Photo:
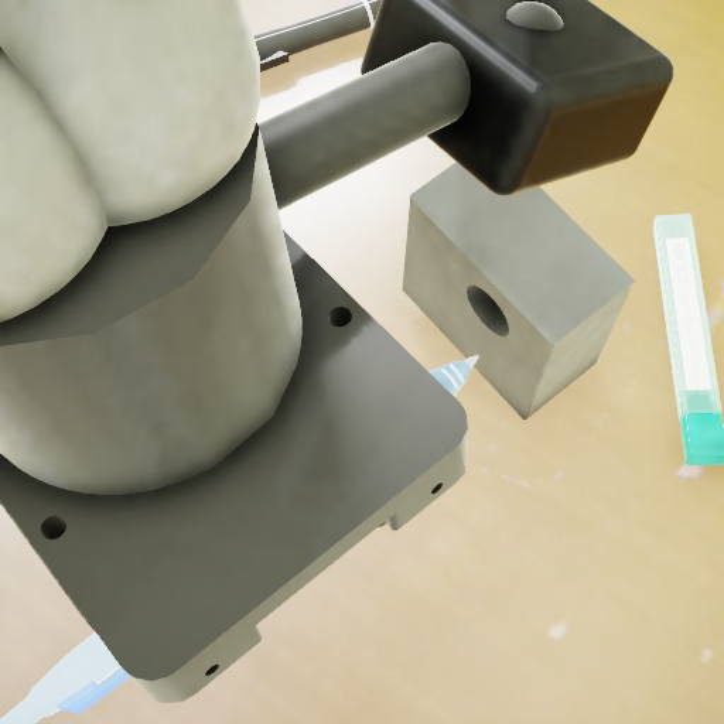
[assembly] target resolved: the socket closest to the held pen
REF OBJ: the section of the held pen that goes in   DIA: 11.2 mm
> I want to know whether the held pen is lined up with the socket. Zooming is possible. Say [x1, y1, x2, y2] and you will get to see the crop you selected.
[410, 230, 590, 410]
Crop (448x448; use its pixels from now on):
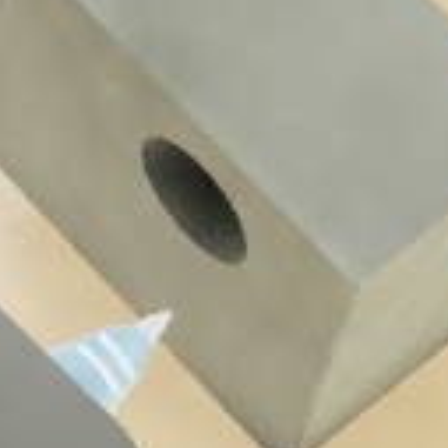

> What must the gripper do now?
Shift the held pen 0.0075 m up in the image and 0.0028 m toward the camera. Then guide it straight in.
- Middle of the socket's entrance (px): (193, 200)
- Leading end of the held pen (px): (169, 313)
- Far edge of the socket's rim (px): (172, 218)
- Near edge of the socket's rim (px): (216, 182)
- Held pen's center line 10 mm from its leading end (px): (95, 372)
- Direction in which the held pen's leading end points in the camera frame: [0.77, -0.59, 0.25]
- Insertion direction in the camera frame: [0.77, -0.58, 0.26]
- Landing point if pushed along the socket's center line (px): (231, 265)
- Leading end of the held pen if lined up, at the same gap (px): (130, 249)
